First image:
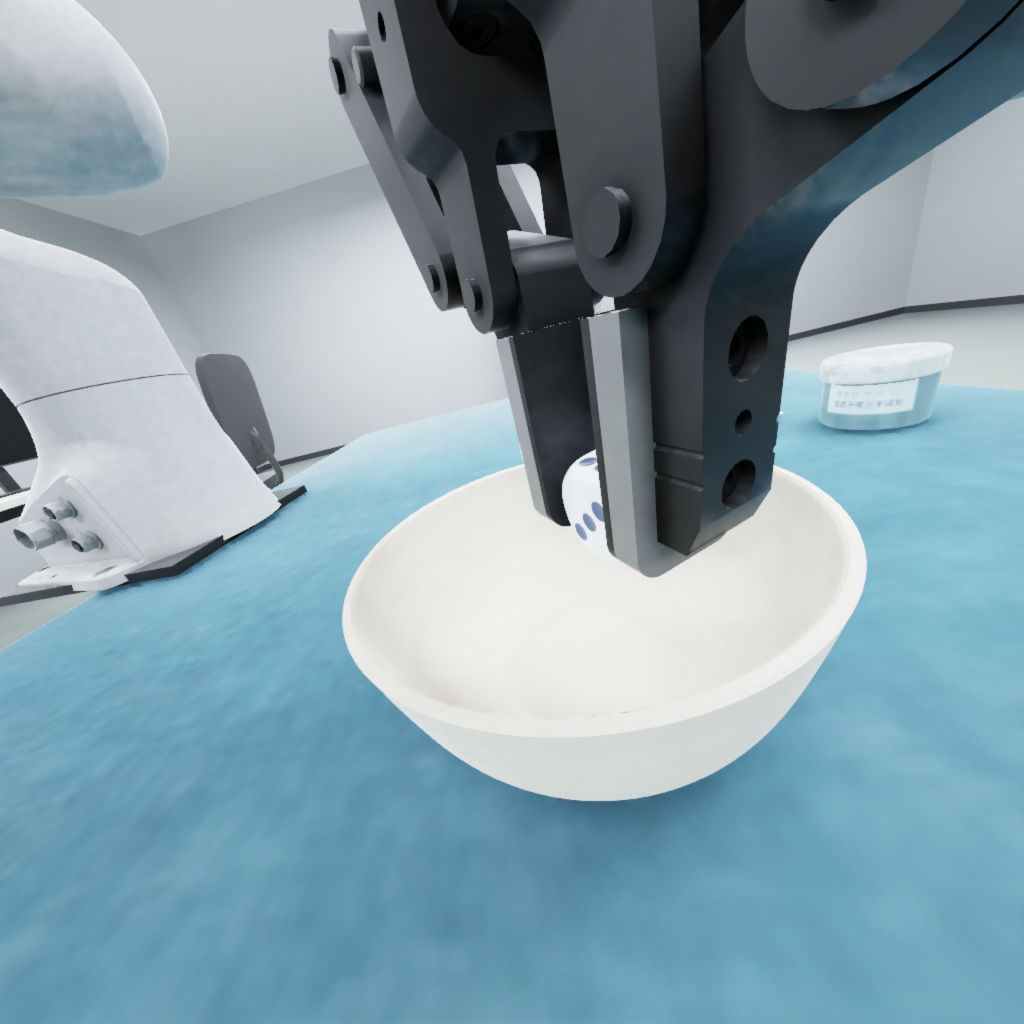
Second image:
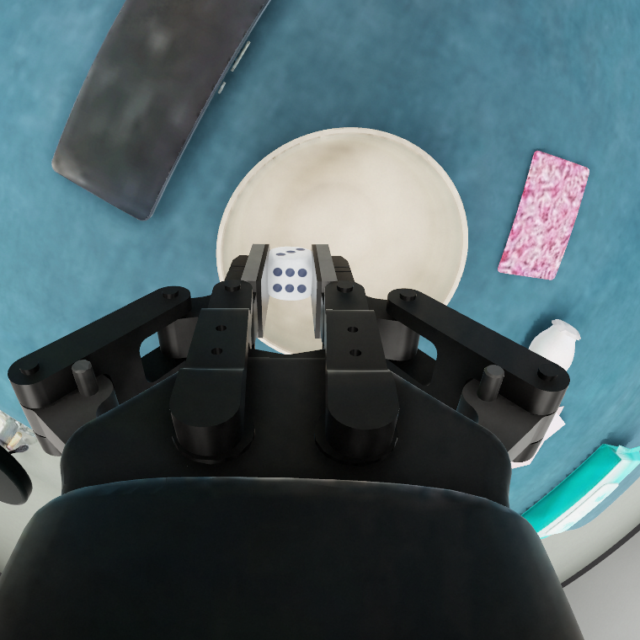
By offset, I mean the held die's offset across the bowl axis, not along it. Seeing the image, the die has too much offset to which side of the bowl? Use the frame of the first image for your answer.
The right
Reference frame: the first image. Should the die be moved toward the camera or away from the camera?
away from the camera
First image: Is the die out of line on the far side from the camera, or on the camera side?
On the camera side, 21.2 mm.
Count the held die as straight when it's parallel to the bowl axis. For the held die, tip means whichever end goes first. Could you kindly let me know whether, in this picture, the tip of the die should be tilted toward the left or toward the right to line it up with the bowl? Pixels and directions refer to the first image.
The tip should be tilted toward the left.
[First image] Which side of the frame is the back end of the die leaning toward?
Left
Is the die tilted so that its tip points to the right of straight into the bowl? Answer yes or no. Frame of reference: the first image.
yes
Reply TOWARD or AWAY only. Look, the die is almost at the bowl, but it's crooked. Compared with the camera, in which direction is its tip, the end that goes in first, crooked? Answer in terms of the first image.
AWAY
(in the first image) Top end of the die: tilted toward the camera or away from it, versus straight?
Toward
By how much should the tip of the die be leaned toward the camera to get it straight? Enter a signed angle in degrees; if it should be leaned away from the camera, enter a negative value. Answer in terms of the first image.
4°
